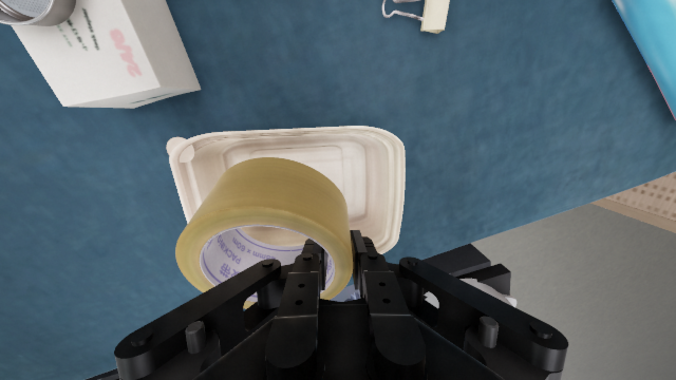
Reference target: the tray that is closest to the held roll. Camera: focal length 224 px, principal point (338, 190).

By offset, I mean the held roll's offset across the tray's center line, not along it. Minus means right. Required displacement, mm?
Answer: -13.1 mm
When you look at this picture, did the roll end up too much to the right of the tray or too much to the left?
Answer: left
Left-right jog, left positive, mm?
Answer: -13.1 mm
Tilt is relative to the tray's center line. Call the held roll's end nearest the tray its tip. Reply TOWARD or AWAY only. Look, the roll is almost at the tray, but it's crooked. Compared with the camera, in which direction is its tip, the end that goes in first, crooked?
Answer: TOWARD
